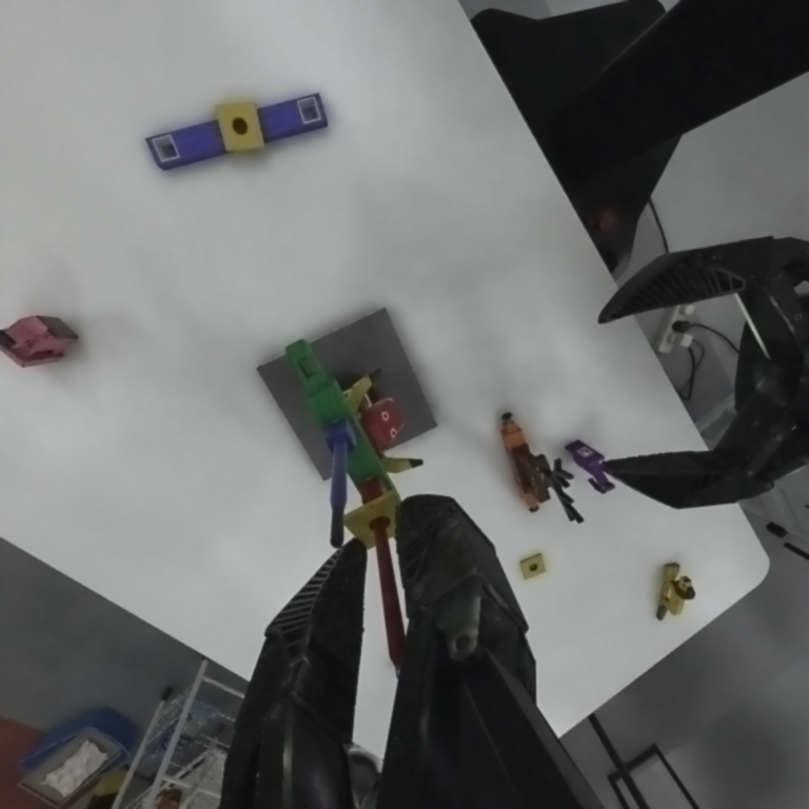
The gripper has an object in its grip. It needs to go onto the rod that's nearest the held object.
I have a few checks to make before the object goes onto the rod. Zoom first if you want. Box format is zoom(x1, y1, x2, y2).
zoom(310, 470, 430, 590)
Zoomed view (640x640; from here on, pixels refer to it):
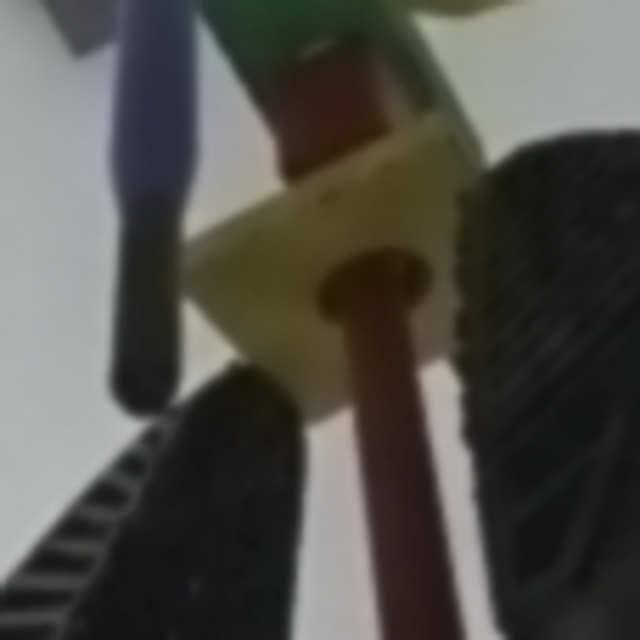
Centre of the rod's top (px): (355, 190)
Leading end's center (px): (367, 260)
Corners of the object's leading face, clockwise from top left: (163, 249), (440, 105), (554, 269), (302, 401)
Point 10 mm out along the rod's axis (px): (364, 248)
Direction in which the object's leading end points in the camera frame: [-0.27, -0.52, 0.81]
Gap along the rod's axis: 11.6 mm
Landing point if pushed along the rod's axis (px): (357, 192)
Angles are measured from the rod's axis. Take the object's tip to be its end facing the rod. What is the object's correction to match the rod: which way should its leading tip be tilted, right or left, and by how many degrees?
Right, 5 degrees
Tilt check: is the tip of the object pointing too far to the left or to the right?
left
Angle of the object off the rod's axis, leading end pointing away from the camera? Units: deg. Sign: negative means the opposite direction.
-16
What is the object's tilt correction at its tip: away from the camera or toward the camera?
The tip needs 16° away from the camera.
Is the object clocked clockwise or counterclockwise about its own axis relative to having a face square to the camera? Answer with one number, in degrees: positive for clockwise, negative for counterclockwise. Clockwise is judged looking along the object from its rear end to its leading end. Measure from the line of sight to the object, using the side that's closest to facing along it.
-16
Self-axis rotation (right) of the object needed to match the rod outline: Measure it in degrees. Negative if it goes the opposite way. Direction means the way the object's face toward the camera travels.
1
